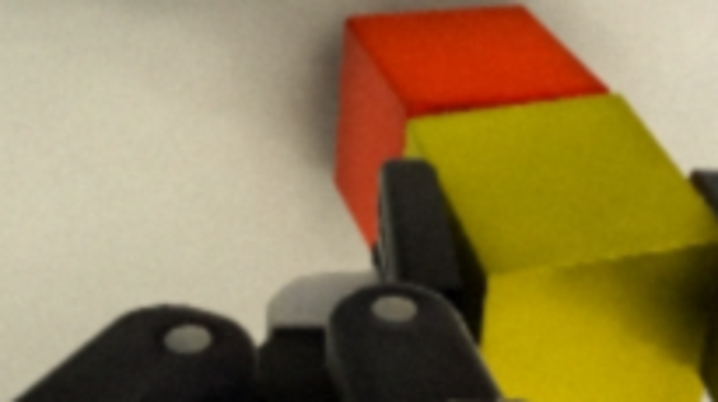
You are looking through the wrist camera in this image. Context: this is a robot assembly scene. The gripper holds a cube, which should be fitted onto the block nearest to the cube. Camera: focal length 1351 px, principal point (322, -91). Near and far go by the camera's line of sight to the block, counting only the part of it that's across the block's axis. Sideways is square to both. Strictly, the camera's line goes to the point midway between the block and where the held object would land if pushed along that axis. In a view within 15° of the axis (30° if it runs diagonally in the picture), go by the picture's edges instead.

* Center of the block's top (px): (504, 195)
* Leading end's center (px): (505, 198)
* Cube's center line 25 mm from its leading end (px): (581, 330)
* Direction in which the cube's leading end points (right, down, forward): [-0.24, -0.43, 0.87]
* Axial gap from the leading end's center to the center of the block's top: 3.8 mm
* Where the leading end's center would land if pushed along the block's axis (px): (494, 183)
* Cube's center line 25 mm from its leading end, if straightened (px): (592, 311)
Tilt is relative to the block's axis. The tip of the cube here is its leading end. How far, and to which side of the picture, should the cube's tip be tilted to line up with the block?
6° to the left
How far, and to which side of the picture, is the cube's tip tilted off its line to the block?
6° to the right
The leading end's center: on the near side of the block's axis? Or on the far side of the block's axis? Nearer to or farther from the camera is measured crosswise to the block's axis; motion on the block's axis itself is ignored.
Near side
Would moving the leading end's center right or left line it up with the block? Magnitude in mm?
Right, 0.2 mm
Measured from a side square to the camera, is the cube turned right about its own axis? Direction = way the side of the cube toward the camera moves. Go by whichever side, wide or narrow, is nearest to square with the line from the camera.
Yes
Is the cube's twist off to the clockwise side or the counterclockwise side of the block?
counterclockwise
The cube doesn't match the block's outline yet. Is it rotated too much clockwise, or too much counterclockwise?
It's rotated too much counterclockwise.
